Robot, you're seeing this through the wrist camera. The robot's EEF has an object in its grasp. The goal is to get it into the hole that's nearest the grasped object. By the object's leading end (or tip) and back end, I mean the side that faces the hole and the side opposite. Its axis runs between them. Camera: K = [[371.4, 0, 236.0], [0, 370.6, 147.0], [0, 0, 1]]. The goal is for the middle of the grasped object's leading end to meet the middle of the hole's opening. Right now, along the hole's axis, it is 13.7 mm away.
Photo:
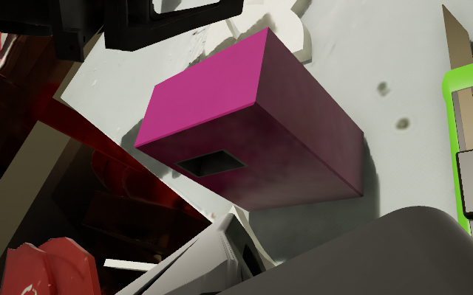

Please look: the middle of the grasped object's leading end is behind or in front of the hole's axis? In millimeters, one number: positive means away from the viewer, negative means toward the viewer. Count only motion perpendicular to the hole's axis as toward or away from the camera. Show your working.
Leading end at [238, 207], hole at [209, 164]
Gap along the axis ≈ 13.7 mm
Pushed straight in, it lands at [243, 175]
Its miss has a component of 4.2 px away from the viewer
Scale that way ≈ 1.06 px/mm
Offset = 4.2 / 1.06 = 4.0 mm
Final answer: 4.0

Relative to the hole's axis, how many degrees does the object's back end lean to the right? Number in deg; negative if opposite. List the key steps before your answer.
Leading end at [238, 207]
10 mm back along its center line: [235, 234]
If it were straight, that would be at [234, 233]
The difference has a component of 1.6 px to the right
At about 2.68 px/mm, that's 1.6 / 2.68 = 0.6 mm
Its back end leans asin(0.6 / 10) = 3° that way, so its leading end points to the left
Final answer: 3

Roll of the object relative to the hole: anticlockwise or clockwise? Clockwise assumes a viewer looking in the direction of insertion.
Clockwise

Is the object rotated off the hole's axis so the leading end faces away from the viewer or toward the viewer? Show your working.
Leading end at [238, 207]
10 mm back along its center line: [235, 234]
If it were straight, that would be at [234, 233]
The difference has a component of 0.8 px away from the viewer
At about 0.76 px/mm, that's 0.8 / 0.76 = 1.1 mm
Its back end leans asin(1.1 / 10) = 6° that way, so its leading end points toward the viewer
Final answer: Toward

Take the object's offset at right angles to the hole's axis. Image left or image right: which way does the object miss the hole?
Image right

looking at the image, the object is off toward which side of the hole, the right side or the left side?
the right side
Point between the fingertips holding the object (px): [236, 228]
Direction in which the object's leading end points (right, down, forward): [0.12, -0.92, 0.38]
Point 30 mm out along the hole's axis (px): [192, 239]
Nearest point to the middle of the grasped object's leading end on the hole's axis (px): [202, 197]
